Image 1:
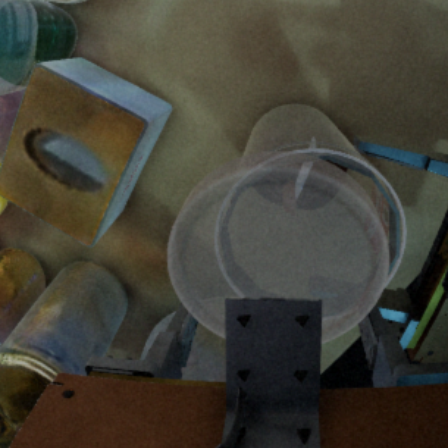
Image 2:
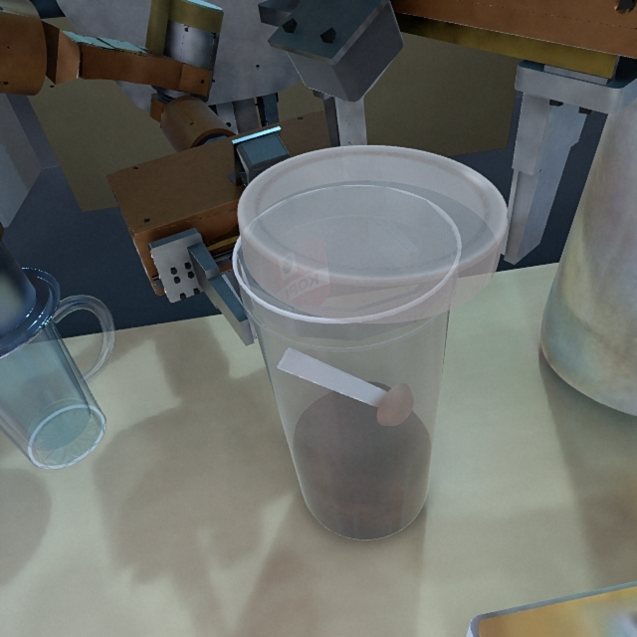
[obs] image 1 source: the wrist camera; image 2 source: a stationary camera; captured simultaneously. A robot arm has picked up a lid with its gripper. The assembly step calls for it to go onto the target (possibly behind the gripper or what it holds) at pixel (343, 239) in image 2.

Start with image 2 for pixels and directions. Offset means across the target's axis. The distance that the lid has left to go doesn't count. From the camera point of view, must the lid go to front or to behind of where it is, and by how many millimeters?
To behind, 13.2 mm
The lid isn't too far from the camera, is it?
No, it isn't.
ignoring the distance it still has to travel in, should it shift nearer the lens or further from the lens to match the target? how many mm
further from the lens, 13.2 mm
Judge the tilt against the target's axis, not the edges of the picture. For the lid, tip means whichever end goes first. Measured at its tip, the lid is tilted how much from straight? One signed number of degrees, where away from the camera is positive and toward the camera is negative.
-2°
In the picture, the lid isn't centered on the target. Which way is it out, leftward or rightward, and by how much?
Rightward, 9.9 mm
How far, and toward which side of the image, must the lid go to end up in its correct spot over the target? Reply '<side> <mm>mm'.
left 9.9mm
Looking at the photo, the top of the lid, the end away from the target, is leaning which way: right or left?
right
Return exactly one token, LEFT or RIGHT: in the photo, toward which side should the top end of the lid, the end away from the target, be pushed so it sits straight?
LEFT
